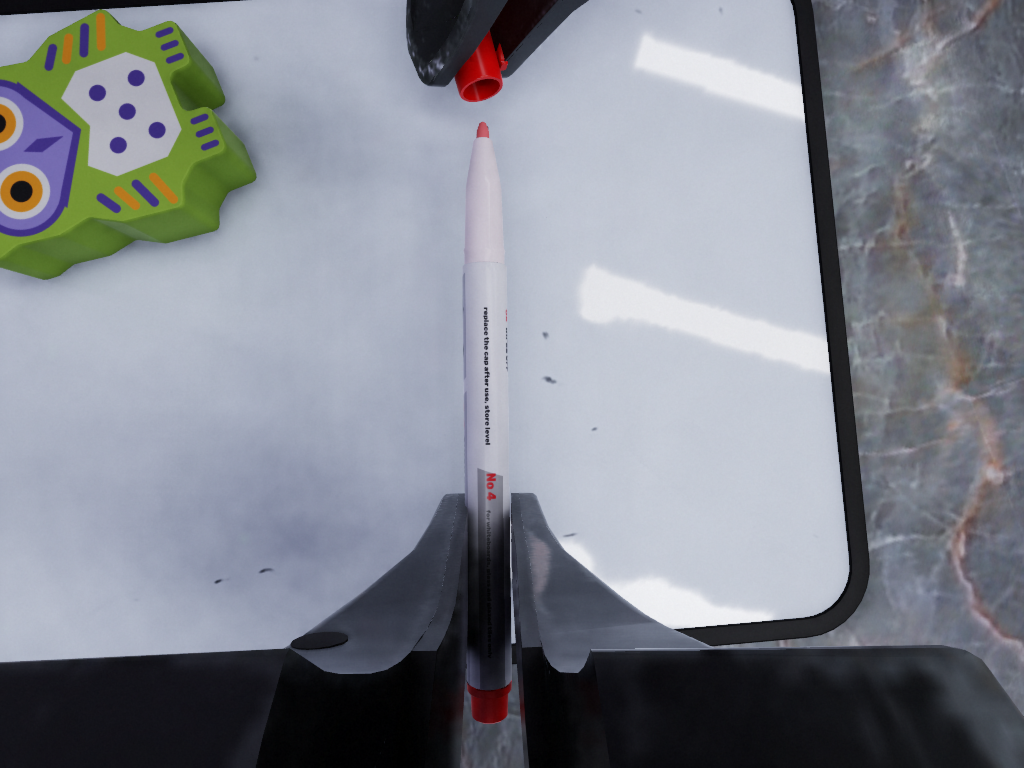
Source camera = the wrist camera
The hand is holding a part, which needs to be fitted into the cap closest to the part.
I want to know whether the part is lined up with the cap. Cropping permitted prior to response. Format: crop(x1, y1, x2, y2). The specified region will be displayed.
crop(380, 10, 640, 270)
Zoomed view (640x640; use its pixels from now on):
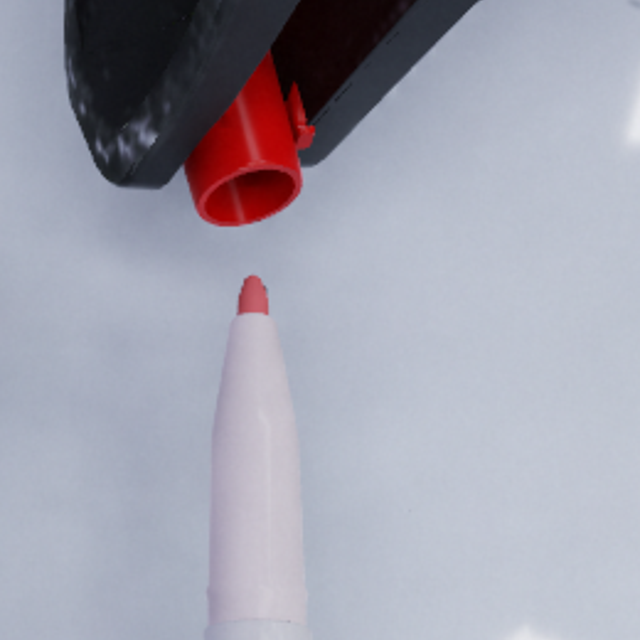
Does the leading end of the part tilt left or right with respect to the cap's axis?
Right
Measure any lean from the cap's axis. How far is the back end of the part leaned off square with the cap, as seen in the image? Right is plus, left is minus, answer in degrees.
-14°
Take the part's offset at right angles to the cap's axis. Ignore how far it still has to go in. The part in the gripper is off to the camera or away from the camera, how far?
To the camera, 2.9 mm.
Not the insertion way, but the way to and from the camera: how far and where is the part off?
2.9 mm too close to the camera
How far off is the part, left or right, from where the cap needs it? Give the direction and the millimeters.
1.6 mm left
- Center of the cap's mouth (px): x=250, y=196
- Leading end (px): x=253, y=276
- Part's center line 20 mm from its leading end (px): x=256, y=492
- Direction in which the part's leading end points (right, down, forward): [-0.01, -1.00, 0.01]
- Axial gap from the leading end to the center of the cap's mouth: 8.6 mm
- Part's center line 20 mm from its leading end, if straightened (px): x=310, y=484
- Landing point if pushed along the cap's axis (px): x=228, y=186
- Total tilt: 14°
